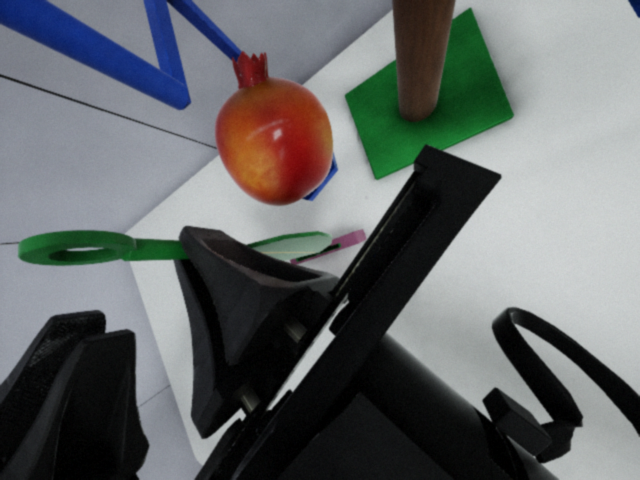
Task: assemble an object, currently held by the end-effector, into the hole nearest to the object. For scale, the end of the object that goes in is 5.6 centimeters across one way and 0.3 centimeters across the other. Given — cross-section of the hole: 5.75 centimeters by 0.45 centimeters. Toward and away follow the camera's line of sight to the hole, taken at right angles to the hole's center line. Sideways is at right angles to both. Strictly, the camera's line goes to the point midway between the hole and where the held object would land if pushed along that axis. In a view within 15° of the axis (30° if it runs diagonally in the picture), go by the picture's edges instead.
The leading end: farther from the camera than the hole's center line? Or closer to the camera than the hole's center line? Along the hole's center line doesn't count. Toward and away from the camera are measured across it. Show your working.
Leading end at (319, 251), hole at (317, 253)
Gap along the axis ≈ 5.3 mm
Pushed straight in, it lands at (321, 250)
Its miss has a component of 4.6 px closer to the camera
Scale that way ≈ 0.76 px/mm
Offset = 4.6 / 0.76 = 6.1 mm
Answer: Closer
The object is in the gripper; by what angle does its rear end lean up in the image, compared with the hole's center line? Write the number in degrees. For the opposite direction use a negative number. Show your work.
Leading end at (319, 251)
50 mm back along its center line: (295, 250)
If it were straight, that would be at (296, 260)
The difference has a component of 8.9 px up in the image
At about 1.09 px/mm, that's 8.9 / 1.09 = 8.2 mm
Its rear end leans asin(8.2 / 50) = 9° that way, so its leading end points down in the image
Answer: 9
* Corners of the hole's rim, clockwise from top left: (297, 258), (338, 243), (339, 247), (298, 261)
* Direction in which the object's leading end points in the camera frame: [0.43, 0.05, 0.90]
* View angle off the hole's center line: 27°
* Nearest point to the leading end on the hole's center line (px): (315, 253)
